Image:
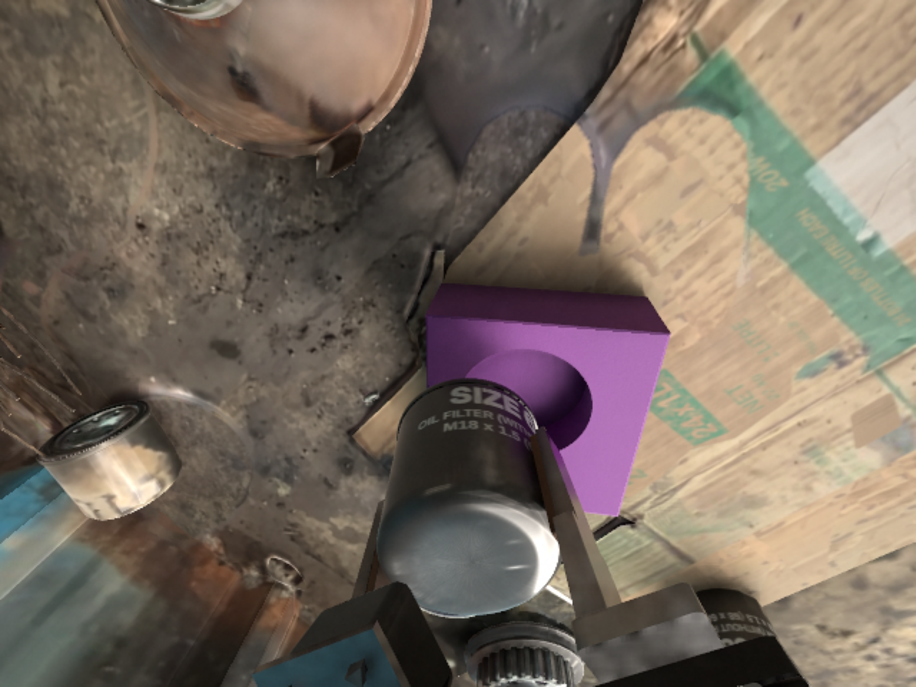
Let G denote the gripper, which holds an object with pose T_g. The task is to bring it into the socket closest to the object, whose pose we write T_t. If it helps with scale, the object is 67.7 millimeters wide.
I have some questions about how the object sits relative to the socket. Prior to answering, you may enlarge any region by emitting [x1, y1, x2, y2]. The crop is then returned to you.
[340, 307, 720, 687]
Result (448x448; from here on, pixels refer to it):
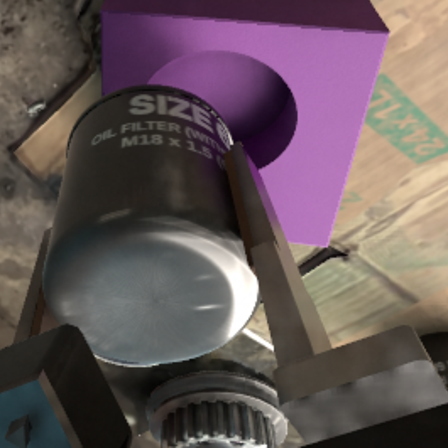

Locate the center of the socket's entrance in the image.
x=216, y=118

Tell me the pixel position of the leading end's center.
x=150, y=153

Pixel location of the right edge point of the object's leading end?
x=231, y=156

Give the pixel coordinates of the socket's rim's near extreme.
x=225, y=50

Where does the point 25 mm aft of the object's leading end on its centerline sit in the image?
x=151, y=195

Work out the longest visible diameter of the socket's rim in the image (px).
159

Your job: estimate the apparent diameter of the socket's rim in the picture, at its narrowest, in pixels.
127

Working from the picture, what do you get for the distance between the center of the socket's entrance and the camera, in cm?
23.0 cm

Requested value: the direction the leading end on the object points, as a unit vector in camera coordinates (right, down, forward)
[0.01, -0.43, 0.90]

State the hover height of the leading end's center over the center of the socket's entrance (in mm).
24

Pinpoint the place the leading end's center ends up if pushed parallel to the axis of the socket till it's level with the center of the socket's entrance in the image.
x=156, y=118

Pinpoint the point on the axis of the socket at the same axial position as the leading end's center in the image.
x=215, y=154

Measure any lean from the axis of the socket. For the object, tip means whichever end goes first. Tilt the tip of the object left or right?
Right

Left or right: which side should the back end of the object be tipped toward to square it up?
Left

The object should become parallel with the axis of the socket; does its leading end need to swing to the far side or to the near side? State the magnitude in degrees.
3° to the near side

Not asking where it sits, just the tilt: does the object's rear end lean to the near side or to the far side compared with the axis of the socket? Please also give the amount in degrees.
3° to the near side

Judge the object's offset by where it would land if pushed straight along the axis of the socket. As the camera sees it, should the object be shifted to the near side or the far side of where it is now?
the near side

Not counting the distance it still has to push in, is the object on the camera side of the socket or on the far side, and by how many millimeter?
On the far side, 3 mm.
